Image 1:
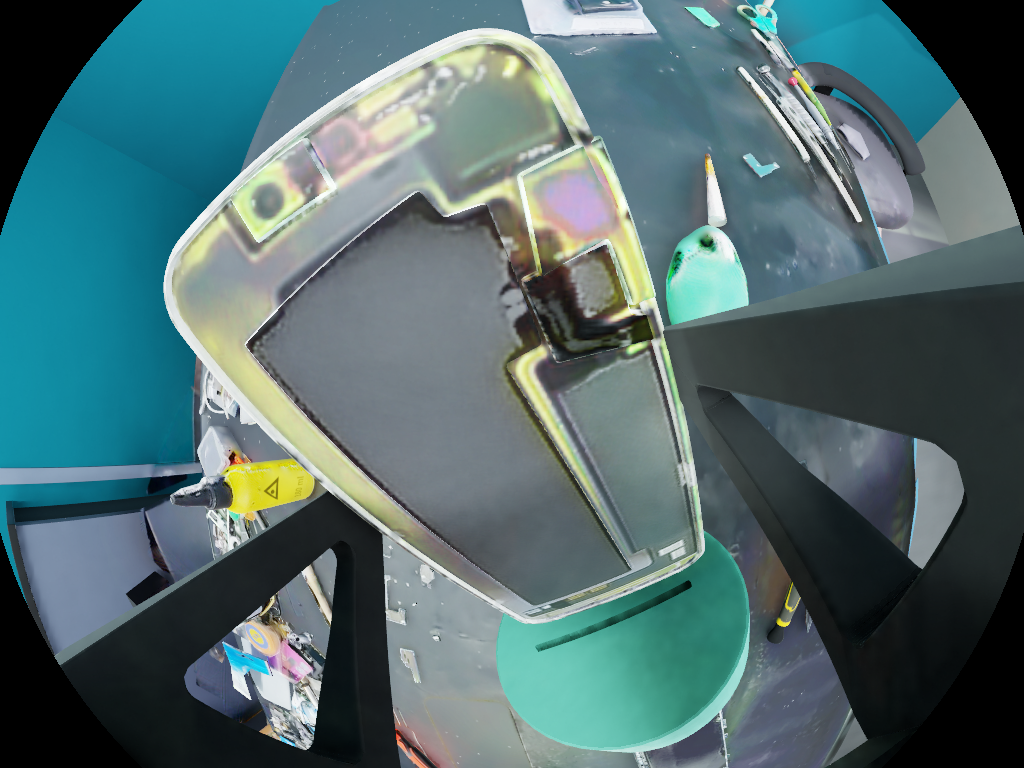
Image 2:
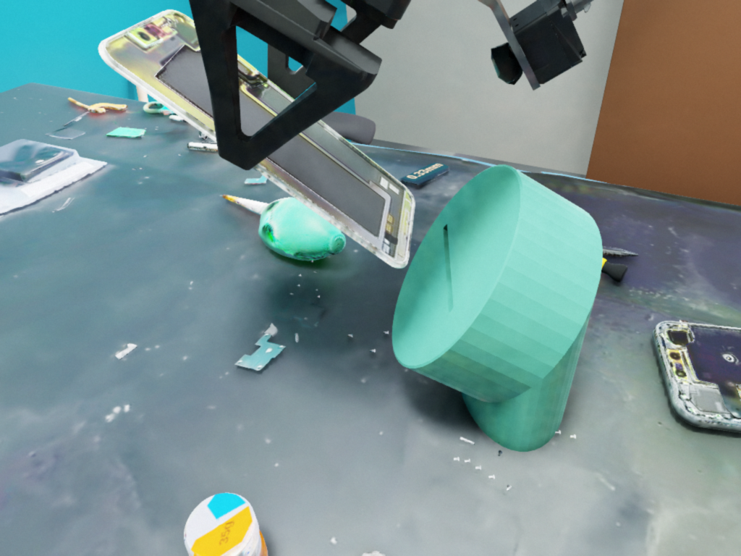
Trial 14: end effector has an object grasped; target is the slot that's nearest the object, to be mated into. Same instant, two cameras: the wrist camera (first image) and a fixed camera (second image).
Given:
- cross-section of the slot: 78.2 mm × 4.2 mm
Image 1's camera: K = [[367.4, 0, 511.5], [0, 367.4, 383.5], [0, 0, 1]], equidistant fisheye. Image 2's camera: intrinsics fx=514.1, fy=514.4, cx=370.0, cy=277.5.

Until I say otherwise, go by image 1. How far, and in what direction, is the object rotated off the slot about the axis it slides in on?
2.3 degrees clockwise
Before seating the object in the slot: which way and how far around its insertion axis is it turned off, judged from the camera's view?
clockwise 2.3°
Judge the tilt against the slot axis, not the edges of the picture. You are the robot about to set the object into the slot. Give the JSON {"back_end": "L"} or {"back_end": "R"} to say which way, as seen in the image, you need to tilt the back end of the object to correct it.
{"back_end": "L"}
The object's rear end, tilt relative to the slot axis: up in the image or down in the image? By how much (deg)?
down, 8.9 degrees
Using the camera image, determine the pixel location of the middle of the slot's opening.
[612, 620]
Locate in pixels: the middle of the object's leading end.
[615, 596]
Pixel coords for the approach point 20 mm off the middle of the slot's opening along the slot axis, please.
[598, 605]
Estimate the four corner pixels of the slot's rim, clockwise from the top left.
[534, 645], [688, 579], [692, 586], [536, 652]
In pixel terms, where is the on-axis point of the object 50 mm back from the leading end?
[578, 549]
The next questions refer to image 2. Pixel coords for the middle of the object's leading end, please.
[412, 232]
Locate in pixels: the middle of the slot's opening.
[447, 263]
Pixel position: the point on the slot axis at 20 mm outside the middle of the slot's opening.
[417, 248]
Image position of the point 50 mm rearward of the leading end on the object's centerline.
[340, 177]
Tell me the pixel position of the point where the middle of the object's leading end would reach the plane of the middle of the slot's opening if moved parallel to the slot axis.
[449, 252]
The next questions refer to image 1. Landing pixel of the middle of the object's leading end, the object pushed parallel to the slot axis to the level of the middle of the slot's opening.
[631, 617]
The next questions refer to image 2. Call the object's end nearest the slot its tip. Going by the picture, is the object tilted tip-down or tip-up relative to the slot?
tip-down
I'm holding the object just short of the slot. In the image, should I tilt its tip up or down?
Up
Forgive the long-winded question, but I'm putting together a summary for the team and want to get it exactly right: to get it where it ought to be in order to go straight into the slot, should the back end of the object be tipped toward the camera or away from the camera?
Away
